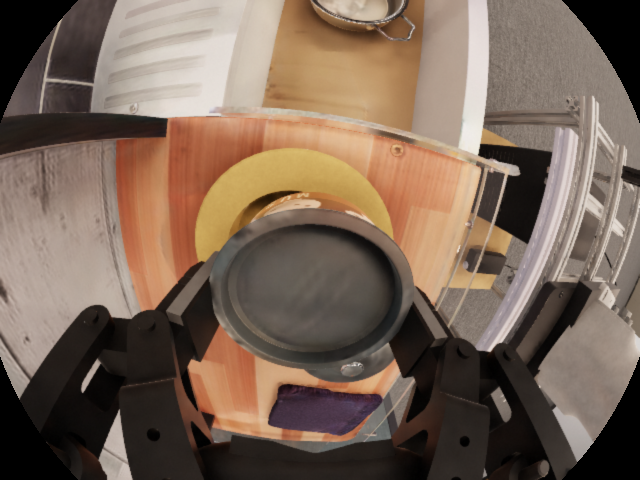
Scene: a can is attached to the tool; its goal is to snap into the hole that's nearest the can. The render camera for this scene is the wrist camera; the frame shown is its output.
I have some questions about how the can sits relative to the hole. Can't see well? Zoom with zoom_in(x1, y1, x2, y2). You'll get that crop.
zoom_in(180, 90, 480, 390)
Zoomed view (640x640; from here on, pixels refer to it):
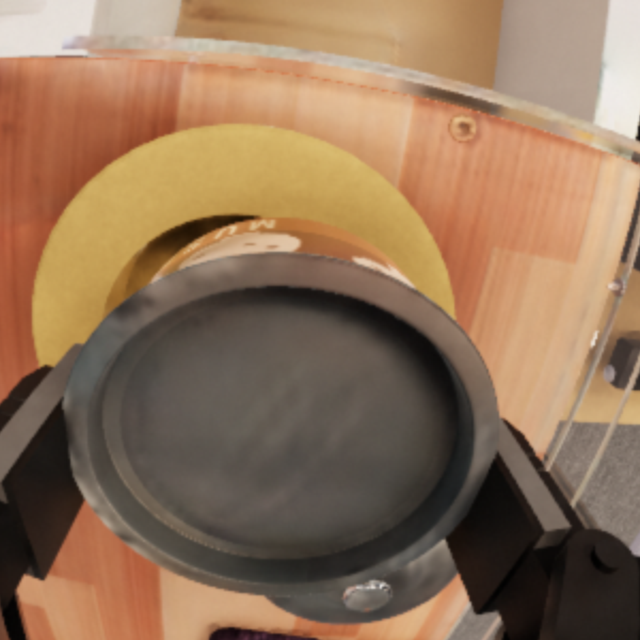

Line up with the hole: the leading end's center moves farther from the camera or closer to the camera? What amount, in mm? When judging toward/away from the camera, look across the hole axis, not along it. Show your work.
Leading end at [280, 368], hole at [237, 356]
Gap along the axis ≈ 14.8 mm
Pushed straight in, it lands at [280, 337]
Its miss has a component of 23.2 px closer to the camera
Scale that way ≈ 3.95 px/mm
Offset = 23.2 / 3.95 = 5.9 mm
Final answer: 5.9 mm farther

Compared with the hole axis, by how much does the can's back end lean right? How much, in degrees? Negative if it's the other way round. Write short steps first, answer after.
Leading end at [280, 368]
30 mm back along its center line: [278, 469]
If it were straight, that would be at [280, 461]
The difference has a component of 0.4 px left
At about 6.74 px/mm, that's 0.4 / 6.74 = 0.1 mm
Its back end leans asin(0.1 / 30) = 0° that way
Final answer: 0

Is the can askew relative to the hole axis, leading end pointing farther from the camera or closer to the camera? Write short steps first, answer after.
Leading end at [280, 368]
30 mm back along its center line: [278, 469]
If it were straight, that would be at [280, 461]
The difference has a component of 8.0 px farther from the camera
At about 5.2 px/mm, that's 8.0 / 5.2 = 1.5 mm
Its back end leans asin(1.5 / 30) = 3° that way, so its leading end points closer to the camera
Final answer: Closer

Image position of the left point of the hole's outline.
[100, 340]

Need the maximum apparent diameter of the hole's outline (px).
279

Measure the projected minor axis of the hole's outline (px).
251

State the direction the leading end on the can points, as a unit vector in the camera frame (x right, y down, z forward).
[-0.02, -0.42, 0.91]
